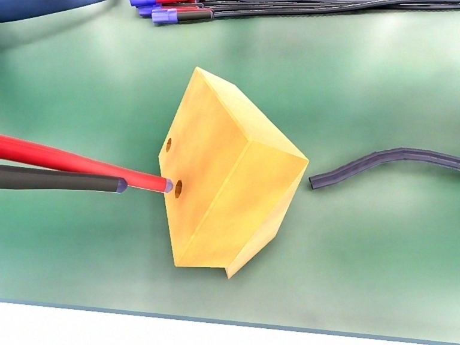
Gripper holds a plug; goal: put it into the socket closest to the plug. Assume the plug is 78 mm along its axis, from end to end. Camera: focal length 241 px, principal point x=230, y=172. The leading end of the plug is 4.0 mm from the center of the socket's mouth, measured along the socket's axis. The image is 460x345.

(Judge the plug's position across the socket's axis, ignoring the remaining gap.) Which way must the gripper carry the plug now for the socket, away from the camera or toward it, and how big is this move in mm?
Away from the camera, 4.9 mm.
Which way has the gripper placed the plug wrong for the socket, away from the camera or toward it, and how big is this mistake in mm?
Toward the camera, 4.9 mm.
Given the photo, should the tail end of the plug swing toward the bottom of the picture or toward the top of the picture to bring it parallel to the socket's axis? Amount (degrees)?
1° up
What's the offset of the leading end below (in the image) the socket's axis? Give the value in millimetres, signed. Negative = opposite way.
-0.4
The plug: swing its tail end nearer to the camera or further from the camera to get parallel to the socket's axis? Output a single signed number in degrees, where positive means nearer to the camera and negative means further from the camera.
0
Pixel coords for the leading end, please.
x=172, y=186
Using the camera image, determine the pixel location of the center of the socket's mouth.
x=178, y=189
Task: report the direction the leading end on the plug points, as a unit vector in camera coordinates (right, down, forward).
[0.84, 0.19, 0.51]
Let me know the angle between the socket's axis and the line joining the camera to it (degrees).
70
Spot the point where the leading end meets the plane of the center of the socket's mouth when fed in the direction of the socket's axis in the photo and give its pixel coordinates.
x=183, y=188
